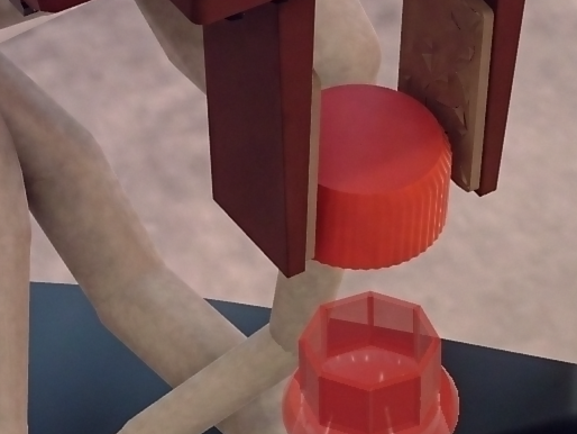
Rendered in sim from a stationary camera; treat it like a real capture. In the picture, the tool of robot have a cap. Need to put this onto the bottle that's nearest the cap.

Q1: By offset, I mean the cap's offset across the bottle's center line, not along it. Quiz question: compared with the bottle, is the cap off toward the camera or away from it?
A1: Away from it
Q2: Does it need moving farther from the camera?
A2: No.
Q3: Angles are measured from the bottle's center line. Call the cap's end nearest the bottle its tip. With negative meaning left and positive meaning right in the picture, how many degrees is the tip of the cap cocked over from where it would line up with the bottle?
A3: -3°
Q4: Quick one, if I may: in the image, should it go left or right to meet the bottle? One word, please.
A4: right
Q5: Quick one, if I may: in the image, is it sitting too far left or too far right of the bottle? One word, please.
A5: left
